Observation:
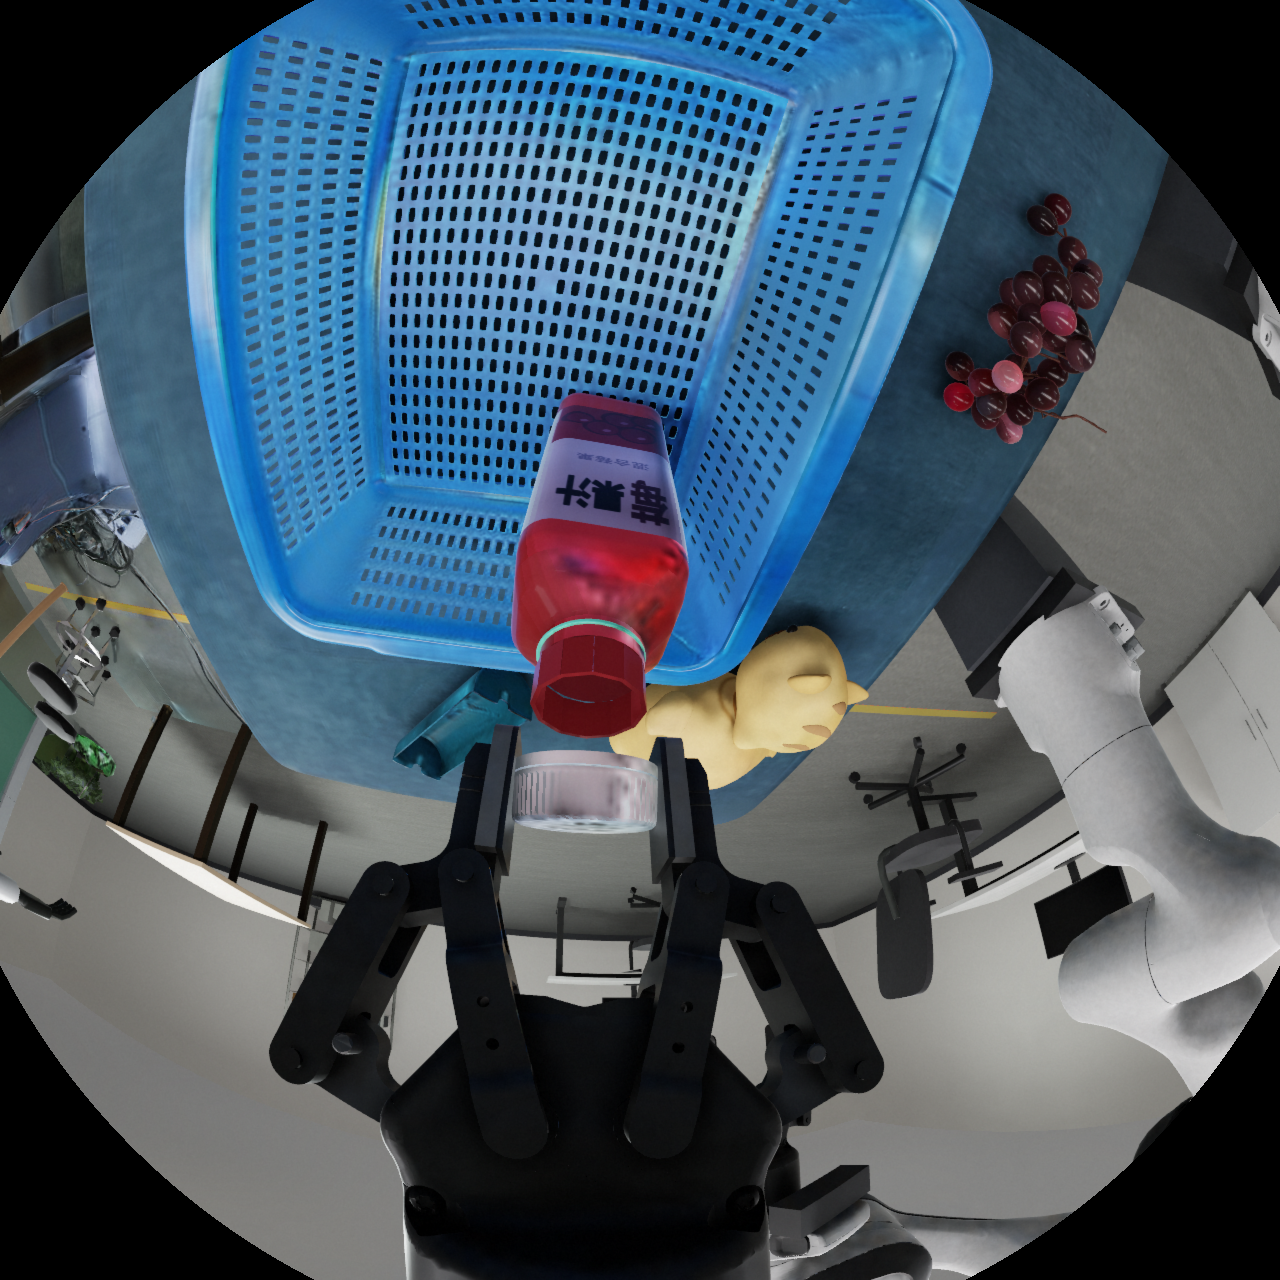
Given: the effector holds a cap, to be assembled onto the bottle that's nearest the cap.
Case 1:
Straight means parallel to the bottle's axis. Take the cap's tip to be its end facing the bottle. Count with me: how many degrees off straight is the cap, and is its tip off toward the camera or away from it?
15.6 degrees, toward the camera.

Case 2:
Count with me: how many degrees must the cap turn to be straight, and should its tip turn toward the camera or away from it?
15.6 degrees, away from the camera.

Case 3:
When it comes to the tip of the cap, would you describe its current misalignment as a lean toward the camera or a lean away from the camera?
Toward

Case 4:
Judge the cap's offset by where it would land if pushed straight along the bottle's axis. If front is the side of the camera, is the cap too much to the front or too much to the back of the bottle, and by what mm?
Too much to the back, 4.1 mm.

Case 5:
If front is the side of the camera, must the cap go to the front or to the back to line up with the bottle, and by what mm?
To the front, 4.1 mm.
